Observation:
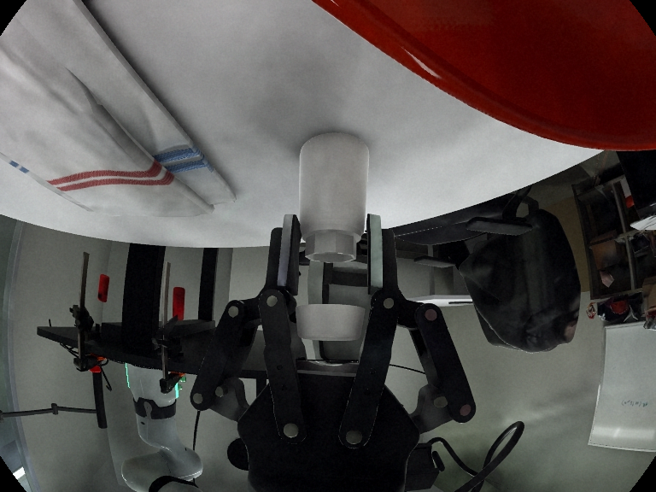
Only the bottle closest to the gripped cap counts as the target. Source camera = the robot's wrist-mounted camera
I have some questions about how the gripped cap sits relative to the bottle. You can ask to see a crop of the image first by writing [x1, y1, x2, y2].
[210, 190, 400, 380]
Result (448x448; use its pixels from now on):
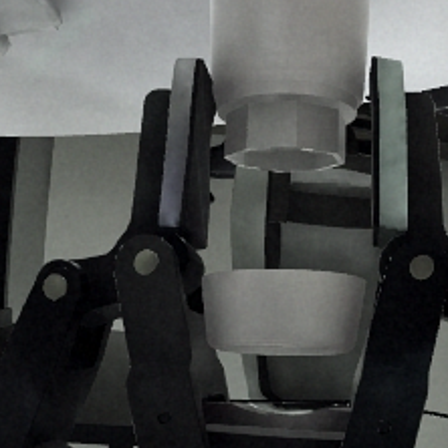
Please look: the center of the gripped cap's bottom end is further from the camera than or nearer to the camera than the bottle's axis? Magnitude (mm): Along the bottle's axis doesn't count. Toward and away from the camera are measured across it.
Can't tell exactly from this view: probably between 21.0 mm nearer and 11.0 mm nearer. A closer look or another angle would help.
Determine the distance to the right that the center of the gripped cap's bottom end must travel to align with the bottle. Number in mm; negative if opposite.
-0.3
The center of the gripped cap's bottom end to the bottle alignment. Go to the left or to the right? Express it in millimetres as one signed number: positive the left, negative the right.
0.3
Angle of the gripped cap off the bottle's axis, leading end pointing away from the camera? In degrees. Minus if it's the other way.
7
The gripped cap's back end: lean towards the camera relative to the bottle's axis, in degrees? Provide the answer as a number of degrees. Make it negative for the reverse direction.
7
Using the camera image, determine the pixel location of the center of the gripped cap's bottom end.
(283, 282)
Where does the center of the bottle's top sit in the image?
(285, 160)
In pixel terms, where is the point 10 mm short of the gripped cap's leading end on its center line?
(282, 332)
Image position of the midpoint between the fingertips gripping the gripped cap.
(289, 65)
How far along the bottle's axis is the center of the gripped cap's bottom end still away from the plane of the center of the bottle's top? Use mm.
28.3 mm
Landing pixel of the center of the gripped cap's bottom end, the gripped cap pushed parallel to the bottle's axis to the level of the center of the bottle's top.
(287, 144)
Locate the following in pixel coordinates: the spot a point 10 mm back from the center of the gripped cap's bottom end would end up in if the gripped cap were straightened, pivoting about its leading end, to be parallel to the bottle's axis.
(282, 332)
